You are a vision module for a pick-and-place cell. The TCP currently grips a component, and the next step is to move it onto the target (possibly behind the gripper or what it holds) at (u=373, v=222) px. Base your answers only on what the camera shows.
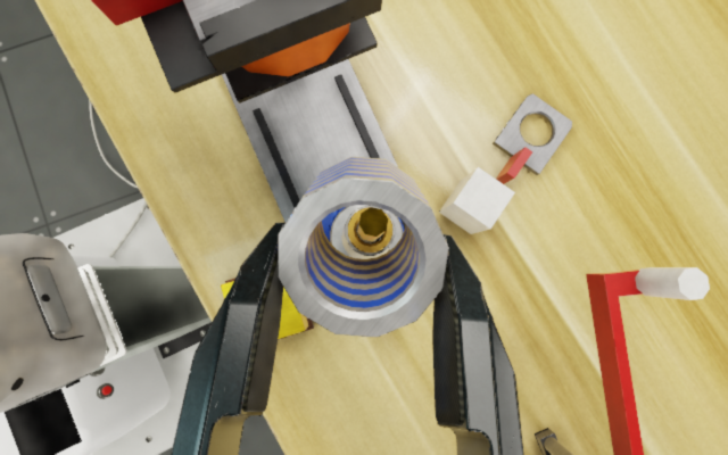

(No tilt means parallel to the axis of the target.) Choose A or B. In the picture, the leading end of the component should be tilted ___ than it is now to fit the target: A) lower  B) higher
A

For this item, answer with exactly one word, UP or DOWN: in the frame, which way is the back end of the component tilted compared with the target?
DOWN

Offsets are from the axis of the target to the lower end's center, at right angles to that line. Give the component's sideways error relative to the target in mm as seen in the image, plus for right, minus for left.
-4.2 mm

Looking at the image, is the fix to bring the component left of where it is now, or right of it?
The fix is to bring it right.

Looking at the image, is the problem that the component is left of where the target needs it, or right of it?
It's left of it.

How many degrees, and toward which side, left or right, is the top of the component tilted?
2 degrees, left

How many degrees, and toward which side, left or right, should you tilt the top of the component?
2 degrees, right
